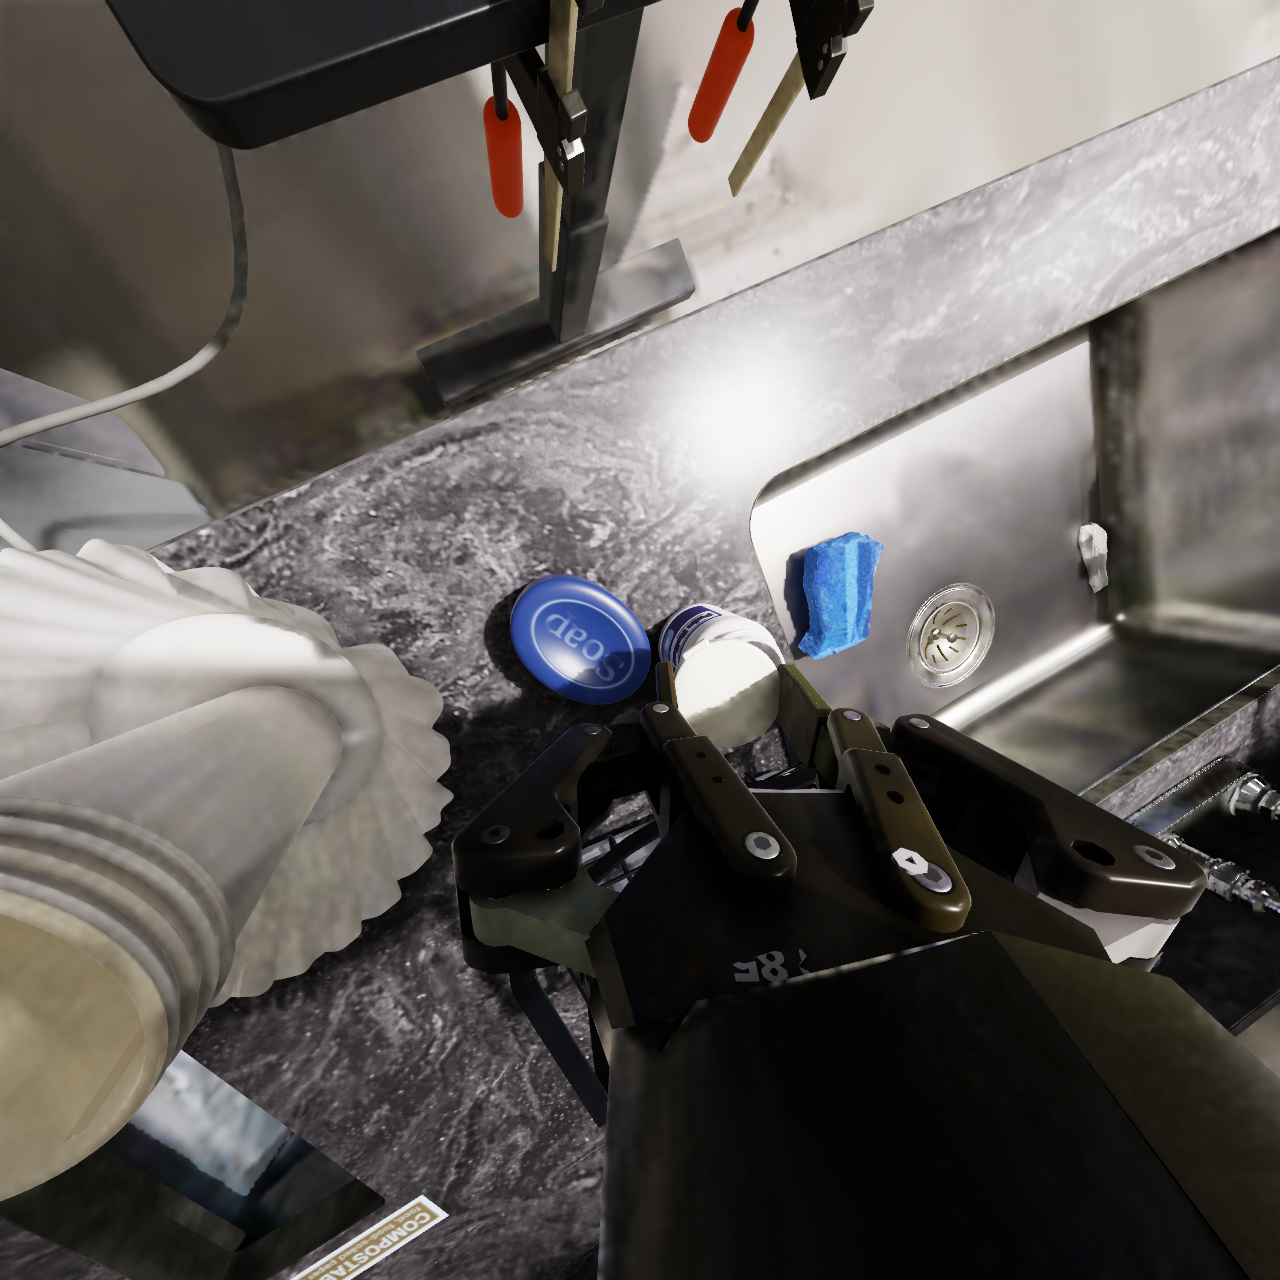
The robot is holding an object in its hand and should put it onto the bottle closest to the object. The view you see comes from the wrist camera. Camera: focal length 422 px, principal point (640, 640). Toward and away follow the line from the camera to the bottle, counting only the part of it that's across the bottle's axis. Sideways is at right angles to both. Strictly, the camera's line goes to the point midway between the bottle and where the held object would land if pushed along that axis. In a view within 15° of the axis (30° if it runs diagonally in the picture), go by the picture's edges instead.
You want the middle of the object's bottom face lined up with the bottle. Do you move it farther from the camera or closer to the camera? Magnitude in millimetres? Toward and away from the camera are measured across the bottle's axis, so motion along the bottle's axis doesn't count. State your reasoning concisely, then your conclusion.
Leading end at (723, 690), bottle at (748, 678)
Gap along the axis ≈ 11.3 mm
Pushed straight on, it lands at (712, 681)
Its miss has a component of 27.3 px closer to the camera
Scale that way ≈ 1.99 px/mm
Offset = 27.3 / 1.99 = 13.7 mm
Answer: Farther, 13.7 mm

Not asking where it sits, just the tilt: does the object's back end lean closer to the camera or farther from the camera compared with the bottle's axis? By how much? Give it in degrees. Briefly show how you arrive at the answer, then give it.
Leading end at (723, 690)
10 mm back along its center line: (728, 697)
If it were straight, that would be at (734, 699)
The difference has a component of 5.4 px closer to the camera
At about 2.24 px/mm, that's 5.4 / 2.24 = 2.4 mm
Its back end leans asin(2.4 / 10) = 14° that way, so its leading end points farther from the camera
Answer: Closer, 14 deg
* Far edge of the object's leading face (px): (764, 721)
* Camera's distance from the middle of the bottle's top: 19.3 cm
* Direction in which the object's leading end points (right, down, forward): [0.00, -0.15, 0.99]
